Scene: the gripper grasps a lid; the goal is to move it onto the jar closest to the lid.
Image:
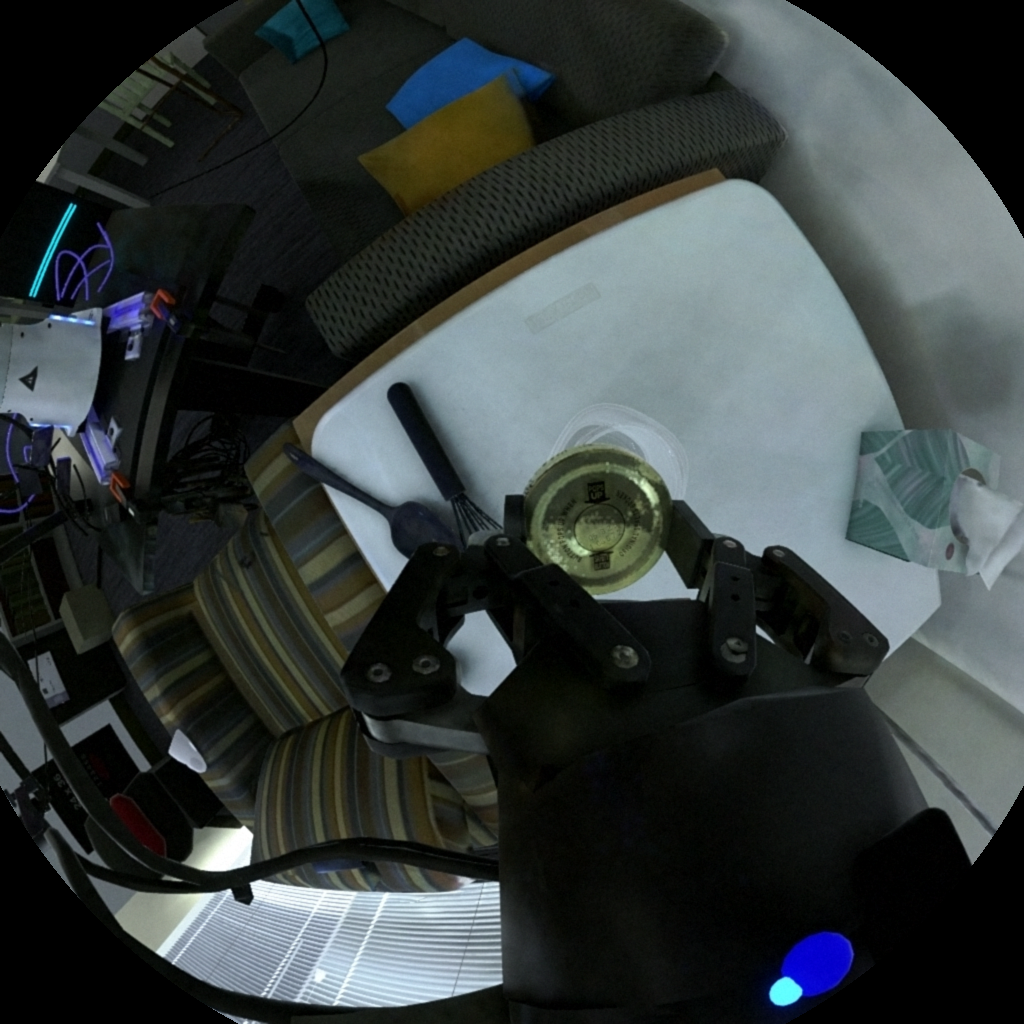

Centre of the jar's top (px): [627, 485]
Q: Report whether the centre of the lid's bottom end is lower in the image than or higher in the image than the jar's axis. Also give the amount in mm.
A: Lower, 12.9 mm
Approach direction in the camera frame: [0.13, -0.14, 0.98]
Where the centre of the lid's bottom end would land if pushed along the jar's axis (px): [591, 511]
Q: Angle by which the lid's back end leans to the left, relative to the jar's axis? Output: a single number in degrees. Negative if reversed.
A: -8
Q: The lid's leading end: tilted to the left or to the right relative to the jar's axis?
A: Left
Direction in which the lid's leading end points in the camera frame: [-0.01, -0.37, 0.93]
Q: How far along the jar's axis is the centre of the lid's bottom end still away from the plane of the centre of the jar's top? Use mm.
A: Can't tell exactly from nearly end-on: about 7 to 27 mm. A side view would settle it.
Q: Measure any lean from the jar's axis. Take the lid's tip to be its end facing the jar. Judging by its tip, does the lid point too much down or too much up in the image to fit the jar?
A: up
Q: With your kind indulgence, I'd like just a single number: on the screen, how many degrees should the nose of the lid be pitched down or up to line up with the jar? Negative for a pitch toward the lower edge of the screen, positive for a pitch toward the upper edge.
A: -13°
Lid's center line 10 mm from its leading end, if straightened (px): [595, 522]
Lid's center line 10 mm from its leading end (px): [598, 527]
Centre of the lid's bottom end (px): [594, 518]
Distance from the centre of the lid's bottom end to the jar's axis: 21.4 mm
